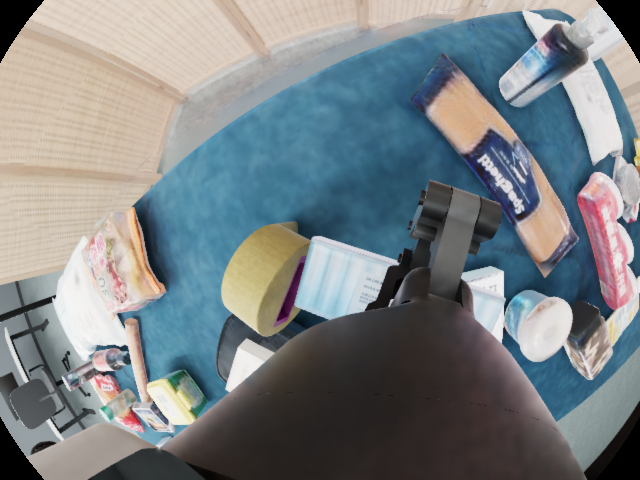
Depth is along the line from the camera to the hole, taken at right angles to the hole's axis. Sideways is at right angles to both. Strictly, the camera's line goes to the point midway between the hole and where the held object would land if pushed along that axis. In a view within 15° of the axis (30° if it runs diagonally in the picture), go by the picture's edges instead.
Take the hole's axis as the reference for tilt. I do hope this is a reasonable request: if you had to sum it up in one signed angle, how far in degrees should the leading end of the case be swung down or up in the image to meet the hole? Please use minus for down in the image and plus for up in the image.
+9.0°
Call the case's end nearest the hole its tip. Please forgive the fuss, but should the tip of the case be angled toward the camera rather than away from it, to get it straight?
No
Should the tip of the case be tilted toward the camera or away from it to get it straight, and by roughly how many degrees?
Away from the camera, 3.5°
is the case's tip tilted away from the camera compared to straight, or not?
no
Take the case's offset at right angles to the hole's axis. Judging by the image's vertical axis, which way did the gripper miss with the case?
Up
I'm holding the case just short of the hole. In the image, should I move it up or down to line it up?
down
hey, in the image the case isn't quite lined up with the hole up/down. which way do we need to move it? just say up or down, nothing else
down
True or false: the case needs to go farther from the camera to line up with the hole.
True
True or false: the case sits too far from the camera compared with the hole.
False
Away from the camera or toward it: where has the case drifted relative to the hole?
Toward it
